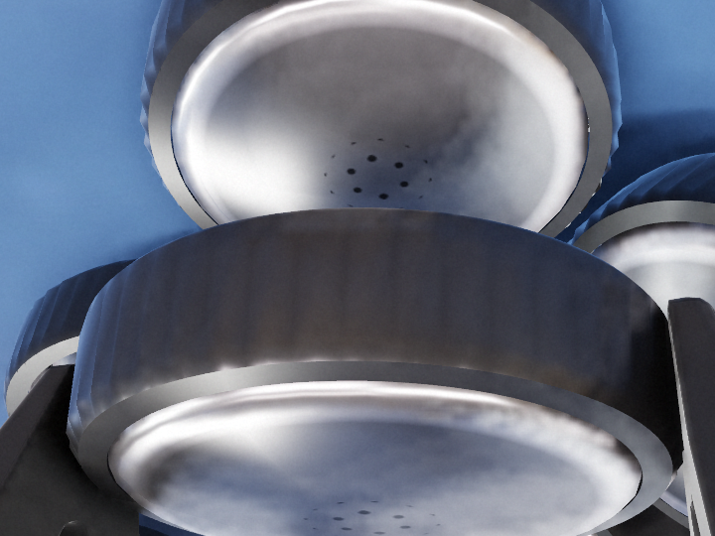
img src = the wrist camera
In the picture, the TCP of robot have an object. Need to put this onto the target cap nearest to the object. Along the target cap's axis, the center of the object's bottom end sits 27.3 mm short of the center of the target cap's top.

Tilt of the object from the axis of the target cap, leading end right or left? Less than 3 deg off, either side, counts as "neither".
neither
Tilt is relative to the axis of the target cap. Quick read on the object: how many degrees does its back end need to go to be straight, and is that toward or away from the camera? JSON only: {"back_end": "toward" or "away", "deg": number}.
{"back_end": "toward", "deg": 8}
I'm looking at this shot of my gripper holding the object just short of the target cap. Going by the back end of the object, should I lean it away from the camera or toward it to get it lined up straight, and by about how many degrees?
Toward the camera, 8°
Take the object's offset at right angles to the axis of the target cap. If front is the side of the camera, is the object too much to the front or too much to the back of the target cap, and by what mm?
Too much to the front, 3 mm.
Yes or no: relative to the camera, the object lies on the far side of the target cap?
No
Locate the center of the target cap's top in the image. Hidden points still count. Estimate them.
(378, 178)
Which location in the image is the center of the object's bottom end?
(377, 362)
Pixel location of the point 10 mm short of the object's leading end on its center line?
(374, 457)
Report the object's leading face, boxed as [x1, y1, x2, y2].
[84, 202, 674, 460]
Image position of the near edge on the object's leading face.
(383, 202)
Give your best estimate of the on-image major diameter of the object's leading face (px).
590
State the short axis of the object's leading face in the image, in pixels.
258
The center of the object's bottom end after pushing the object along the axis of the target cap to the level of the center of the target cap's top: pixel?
(383, 163)
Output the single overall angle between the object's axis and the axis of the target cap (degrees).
8
